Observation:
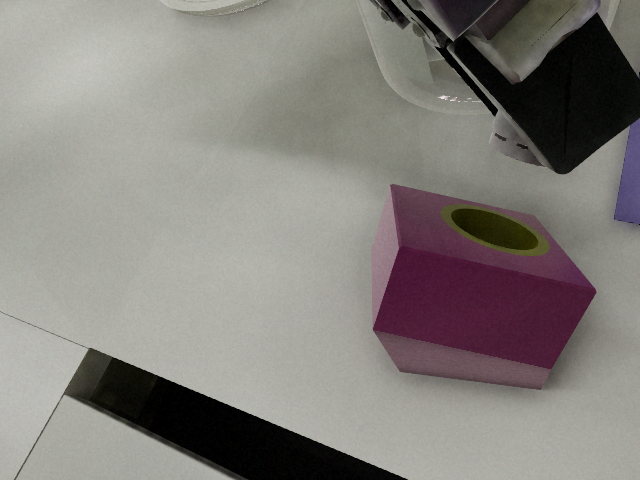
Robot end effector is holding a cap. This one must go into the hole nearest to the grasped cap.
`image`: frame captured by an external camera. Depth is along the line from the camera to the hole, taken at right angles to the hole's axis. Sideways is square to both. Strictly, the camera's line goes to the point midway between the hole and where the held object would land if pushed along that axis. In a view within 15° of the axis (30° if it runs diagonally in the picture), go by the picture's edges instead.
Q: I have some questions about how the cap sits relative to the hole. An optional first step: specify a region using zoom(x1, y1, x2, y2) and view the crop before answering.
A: zoom(390, 100, 620, 330)
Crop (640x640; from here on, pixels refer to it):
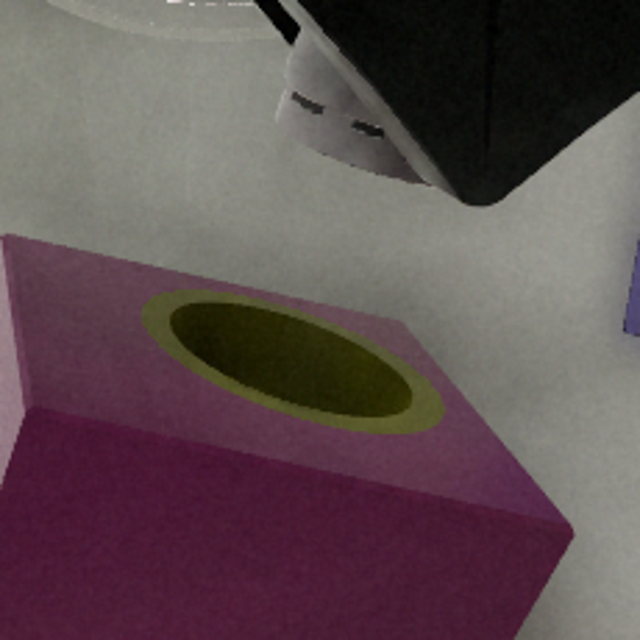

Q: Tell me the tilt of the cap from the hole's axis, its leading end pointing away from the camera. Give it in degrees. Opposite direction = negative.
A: 1

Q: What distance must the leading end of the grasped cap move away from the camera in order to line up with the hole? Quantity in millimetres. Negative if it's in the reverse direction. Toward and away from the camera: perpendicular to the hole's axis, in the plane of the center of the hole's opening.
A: -3.2

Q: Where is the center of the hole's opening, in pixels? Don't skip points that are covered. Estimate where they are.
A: (288,355)

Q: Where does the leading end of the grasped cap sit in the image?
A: (389,150)

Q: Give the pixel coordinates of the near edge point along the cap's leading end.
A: (379,175)

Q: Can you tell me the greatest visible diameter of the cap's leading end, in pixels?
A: 246

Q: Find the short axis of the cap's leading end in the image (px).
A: 49

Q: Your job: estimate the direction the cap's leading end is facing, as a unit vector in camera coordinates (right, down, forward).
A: [-0.18, 0.86, 0.48]

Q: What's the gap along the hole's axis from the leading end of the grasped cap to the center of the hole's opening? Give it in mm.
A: 20.2 mm

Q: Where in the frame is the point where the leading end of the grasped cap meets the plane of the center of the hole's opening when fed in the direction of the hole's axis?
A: (304,349)
